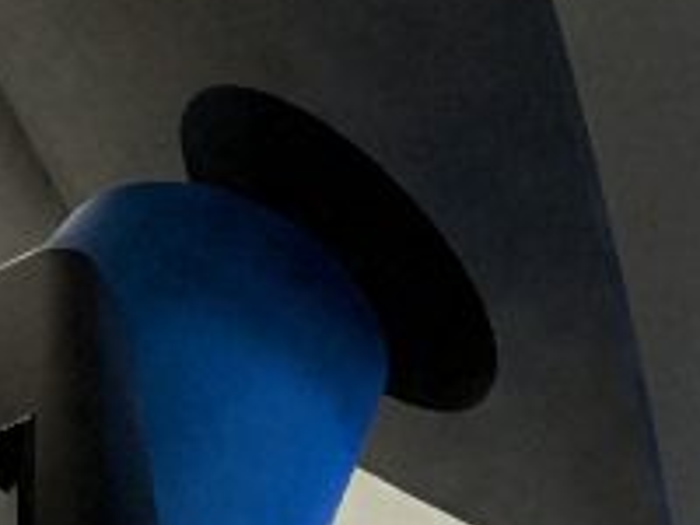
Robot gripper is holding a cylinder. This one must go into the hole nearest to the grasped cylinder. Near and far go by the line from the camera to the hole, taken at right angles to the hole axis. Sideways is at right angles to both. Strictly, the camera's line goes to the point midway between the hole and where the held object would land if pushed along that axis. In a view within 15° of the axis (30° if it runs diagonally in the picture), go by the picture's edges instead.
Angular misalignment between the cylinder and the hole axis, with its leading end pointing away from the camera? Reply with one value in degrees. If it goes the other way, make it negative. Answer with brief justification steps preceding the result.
If it were straight, the cylinder would be seen about 73° from end-on
It's seen about 49° from end-on
Its back end leans 73 - 49 = 24° towards the camera, so its leading end points away from the camera
Answer: 24

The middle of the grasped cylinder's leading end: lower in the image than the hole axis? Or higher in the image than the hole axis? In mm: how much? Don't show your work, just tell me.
Higher, 2.3 mm

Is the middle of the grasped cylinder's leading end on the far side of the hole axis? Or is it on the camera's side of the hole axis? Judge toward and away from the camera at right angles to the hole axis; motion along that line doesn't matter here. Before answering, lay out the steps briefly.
Leading end at [215, 325], hole at [325, 259]
Gap along the axis ≈ 9.7 mm
Pushed straight in, it lands at [290, 257]
Its miss has a component of 23.9 px away from the camera
Scale that way ≈ 4.55 px/mm
Offset = 23.9 / 4.55 = 5.3 mm
Answer: Far side

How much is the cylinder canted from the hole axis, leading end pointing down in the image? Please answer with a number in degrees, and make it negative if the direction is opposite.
-13

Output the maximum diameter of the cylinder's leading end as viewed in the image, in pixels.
359 px

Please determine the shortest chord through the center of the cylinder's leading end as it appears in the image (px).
233 px

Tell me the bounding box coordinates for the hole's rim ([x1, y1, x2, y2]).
[180, 85, 496, 411]

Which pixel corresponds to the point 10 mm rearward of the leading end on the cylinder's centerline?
[167, 403]

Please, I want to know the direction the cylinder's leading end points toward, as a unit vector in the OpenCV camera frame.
[0.35, -0.45, 0.82]
